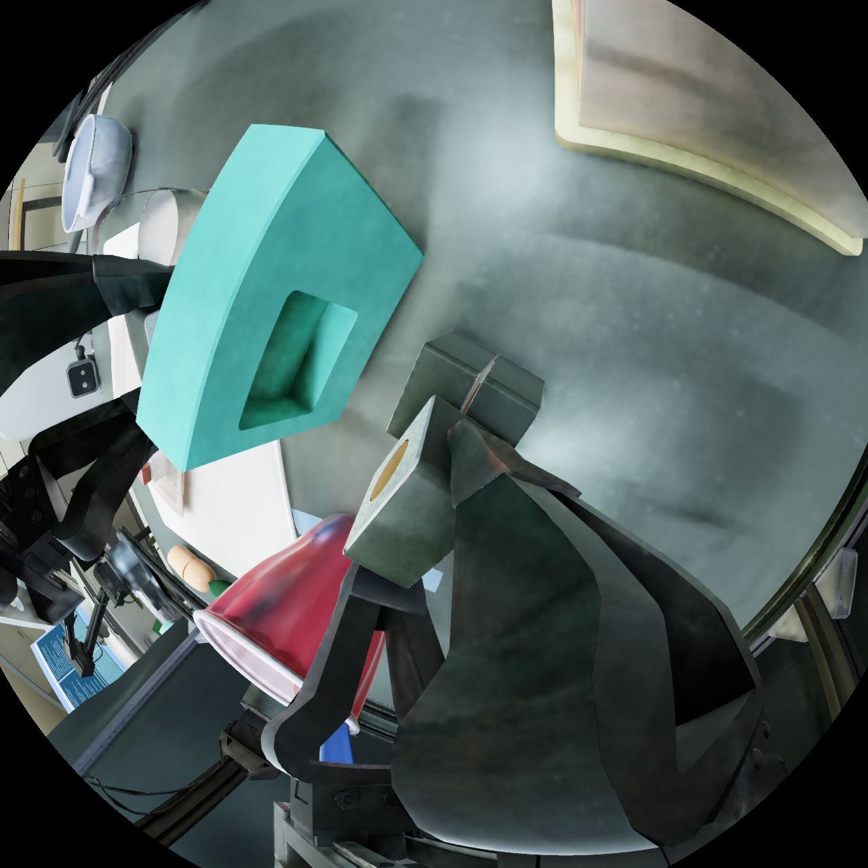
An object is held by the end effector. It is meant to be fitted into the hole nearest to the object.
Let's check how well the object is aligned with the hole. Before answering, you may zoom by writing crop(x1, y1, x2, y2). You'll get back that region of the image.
crop(110, 180, 540, 610)
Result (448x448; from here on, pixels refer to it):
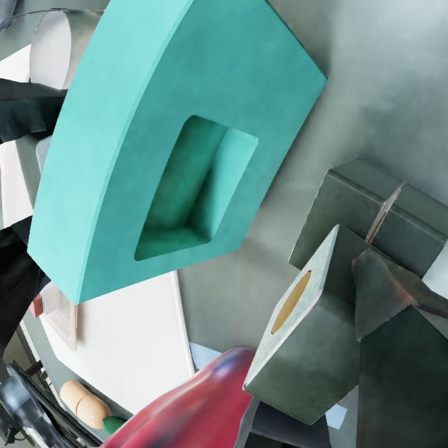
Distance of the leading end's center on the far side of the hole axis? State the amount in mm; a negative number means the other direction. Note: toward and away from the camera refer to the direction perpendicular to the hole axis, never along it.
-0.9
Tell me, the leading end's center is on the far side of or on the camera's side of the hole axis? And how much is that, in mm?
Camera's side, 0.9 mm
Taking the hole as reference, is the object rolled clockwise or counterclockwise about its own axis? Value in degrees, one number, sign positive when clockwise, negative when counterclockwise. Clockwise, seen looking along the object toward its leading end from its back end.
-12.0
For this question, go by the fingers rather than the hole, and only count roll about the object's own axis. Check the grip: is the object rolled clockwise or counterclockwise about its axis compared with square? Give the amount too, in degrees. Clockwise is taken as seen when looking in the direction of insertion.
Clockwise, 1.2 degrees
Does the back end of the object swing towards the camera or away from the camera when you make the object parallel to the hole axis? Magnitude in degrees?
Towards, 14.1 degrees
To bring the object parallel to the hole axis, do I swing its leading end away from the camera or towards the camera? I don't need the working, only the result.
Away
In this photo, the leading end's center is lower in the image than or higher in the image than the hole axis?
Lower
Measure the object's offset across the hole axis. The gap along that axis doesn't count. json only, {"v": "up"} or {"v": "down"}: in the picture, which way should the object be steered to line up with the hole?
{"v": "up"}
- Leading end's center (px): [288, 300]
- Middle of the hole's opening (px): [201, 191]
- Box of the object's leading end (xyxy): [234, 218, 338, 389]
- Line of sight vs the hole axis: 60.4 degrees
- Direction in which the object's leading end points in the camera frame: [-0.82, -0.55, -0.16]
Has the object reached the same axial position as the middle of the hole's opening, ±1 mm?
No
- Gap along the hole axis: 37.8 mm
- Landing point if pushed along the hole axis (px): [177, 226]
